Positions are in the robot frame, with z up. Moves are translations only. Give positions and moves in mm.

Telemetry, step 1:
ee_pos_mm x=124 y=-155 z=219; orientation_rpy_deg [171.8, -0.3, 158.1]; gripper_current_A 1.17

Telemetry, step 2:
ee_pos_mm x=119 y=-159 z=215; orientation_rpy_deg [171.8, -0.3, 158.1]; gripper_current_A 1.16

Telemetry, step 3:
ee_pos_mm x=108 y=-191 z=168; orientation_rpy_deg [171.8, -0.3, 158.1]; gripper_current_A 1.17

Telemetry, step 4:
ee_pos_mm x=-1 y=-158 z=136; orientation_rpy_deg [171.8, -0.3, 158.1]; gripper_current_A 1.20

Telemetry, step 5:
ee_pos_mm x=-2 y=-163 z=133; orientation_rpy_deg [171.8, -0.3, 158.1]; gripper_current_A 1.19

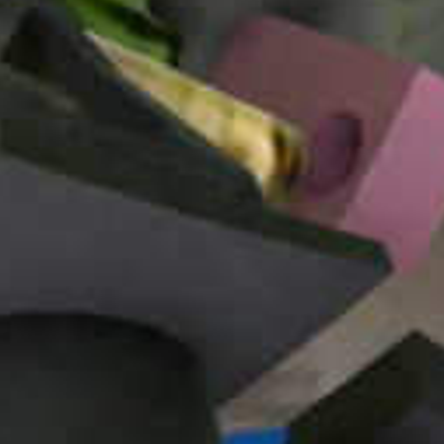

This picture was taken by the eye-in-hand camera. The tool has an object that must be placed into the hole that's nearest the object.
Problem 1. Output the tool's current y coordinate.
-163
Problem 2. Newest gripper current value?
1.19 A
